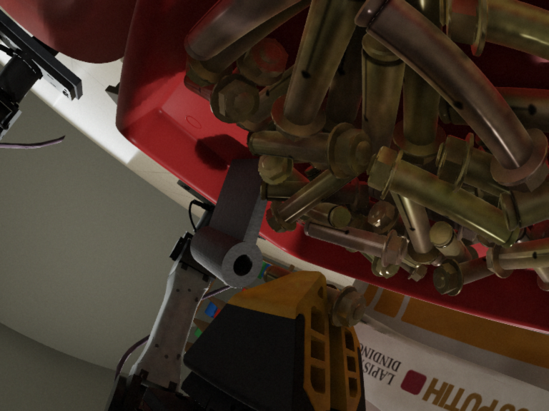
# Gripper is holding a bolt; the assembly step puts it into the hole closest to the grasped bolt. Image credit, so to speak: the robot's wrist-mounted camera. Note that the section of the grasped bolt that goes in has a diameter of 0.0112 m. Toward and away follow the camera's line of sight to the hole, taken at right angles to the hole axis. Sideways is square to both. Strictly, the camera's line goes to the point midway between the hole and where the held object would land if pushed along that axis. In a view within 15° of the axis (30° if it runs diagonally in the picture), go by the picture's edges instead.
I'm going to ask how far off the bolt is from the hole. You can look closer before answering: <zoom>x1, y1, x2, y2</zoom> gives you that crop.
<zoom>200, 220, 300, 320</zoom>
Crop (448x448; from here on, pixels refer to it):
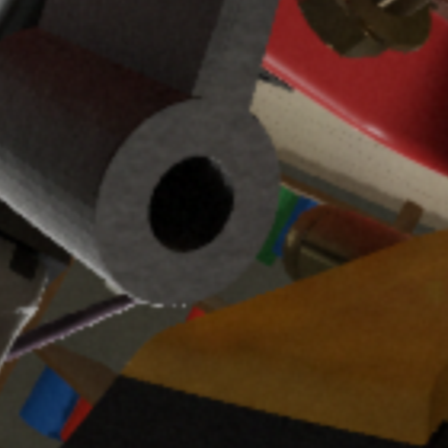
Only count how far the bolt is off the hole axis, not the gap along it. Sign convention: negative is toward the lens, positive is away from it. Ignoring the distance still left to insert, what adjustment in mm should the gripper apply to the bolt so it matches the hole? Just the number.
4.2
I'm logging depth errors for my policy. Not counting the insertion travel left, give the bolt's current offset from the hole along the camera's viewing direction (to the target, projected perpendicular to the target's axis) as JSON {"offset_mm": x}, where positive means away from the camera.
{"offset_mm": -4.2}
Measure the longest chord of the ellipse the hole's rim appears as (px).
101
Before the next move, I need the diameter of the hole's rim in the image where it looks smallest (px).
80
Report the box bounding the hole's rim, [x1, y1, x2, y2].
[148, 156, 234, 252]
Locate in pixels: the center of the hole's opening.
[192, 204]
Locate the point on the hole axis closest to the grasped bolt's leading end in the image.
[322, 276]
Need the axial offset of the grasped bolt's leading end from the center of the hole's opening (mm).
30.9
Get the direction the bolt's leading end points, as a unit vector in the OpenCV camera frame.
[-0.63, -0.09, 0.77]
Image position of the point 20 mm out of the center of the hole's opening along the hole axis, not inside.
[272, 249]
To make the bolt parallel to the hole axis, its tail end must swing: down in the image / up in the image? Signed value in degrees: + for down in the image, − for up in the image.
1.7
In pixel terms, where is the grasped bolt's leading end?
[313, 244]
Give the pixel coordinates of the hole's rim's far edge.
[226, 223]
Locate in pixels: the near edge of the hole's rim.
[155, 184]
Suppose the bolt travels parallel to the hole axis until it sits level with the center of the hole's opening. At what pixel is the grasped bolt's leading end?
[182, 175]
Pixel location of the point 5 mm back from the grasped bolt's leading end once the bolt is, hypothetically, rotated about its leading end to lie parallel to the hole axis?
[338, 257]
